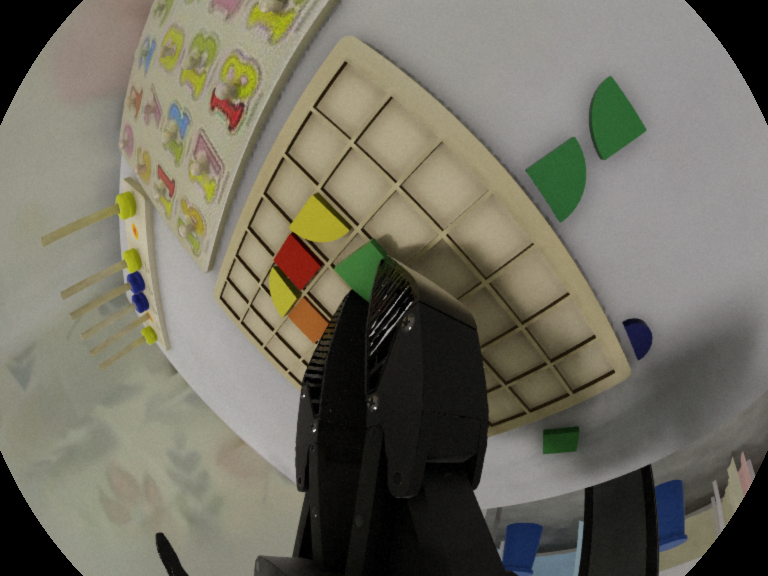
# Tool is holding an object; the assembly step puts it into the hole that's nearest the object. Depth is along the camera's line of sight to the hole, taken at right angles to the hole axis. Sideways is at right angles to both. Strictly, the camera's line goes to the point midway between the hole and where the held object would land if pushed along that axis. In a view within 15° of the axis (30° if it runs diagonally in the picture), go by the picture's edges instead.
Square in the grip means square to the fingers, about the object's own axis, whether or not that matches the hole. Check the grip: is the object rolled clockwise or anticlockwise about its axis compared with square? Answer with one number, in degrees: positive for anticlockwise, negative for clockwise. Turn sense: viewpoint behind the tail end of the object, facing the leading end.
-10

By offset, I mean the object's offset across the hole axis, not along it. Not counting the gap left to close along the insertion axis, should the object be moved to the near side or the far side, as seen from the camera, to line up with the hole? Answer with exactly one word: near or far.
far

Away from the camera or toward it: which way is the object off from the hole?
toward

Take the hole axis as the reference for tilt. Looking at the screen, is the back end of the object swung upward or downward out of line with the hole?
downward

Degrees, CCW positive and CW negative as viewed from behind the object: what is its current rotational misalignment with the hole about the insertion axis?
-10°

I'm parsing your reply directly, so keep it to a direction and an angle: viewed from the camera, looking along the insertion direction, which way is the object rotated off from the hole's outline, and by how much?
clockwise 10°

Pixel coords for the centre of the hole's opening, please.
(361, 268)

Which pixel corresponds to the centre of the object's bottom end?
(372, 271)

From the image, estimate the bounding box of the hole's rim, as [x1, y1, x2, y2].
[329, 232, 396, 301]

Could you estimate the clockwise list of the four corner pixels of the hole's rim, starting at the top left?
(357, 232), (396, 272), (364, 301), (329, 265)

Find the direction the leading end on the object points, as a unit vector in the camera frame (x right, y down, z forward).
[0.25, -0.59, 0.77]

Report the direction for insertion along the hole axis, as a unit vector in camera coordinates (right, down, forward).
[0.39, -0.45, 0.80]

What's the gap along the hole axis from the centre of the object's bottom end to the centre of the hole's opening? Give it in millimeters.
5.7 mm

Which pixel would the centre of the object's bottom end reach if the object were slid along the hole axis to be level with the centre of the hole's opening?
(376, 266)
